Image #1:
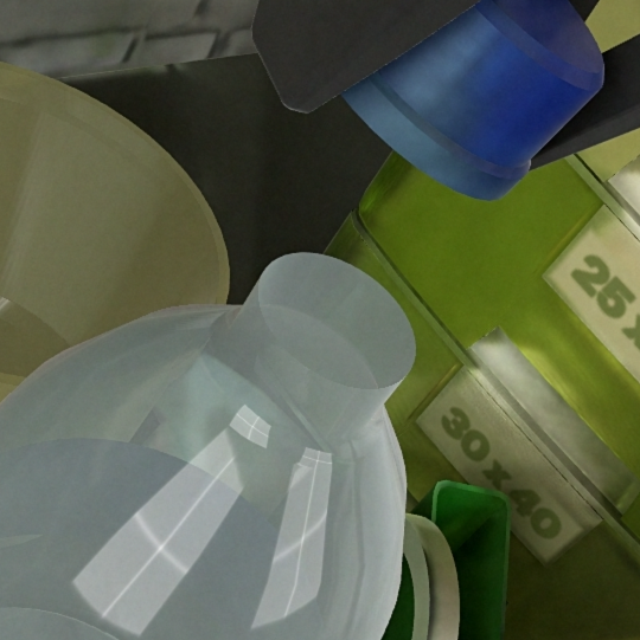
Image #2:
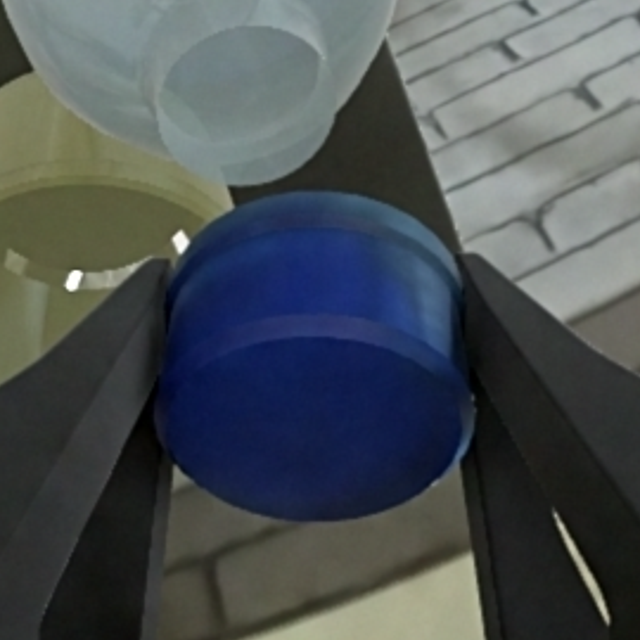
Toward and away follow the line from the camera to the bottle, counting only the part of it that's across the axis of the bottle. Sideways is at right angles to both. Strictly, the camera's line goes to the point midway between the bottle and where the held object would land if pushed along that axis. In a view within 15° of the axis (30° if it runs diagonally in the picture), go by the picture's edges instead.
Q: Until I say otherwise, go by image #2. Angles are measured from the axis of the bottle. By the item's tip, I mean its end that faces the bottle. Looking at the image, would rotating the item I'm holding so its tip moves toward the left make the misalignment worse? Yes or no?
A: No

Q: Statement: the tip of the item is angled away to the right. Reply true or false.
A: true

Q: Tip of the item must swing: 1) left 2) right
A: 1

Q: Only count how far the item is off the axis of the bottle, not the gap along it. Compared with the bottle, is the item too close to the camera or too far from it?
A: Too far

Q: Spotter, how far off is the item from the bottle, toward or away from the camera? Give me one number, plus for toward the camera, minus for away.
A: -10 mm
